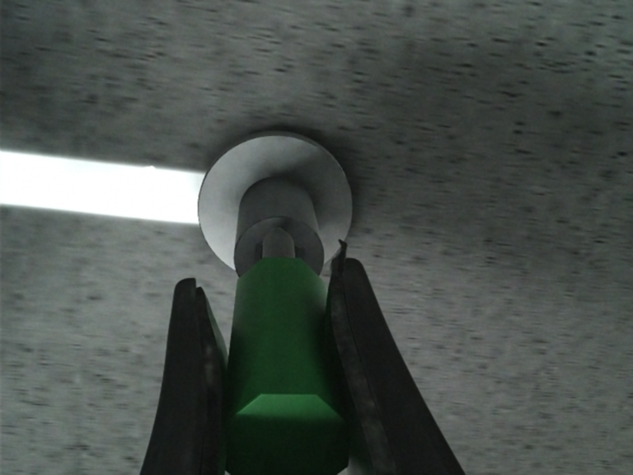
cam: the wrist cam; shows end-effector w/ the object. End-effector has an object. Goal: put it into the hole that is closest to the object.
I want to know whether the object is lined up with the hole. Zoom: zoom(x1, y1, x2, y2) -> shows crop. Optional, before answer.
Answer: zoom(180, 180, 340, 340)
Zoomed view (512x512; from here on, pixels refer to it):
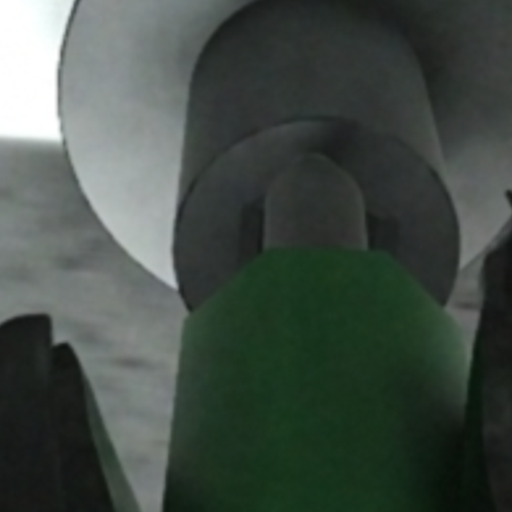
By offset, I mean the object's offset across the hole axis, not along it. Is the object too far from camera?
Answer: No
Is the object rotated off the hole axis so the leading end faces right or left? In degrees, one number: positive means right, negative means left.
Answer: 1
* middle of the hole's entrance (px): (317, 253)
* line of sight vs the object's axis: 21°
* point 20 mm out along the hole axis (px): (325, 377)
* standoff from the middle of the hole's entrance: 0.9 mm
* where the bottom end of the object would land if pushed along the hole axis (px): (312, 166)
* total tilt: 1°
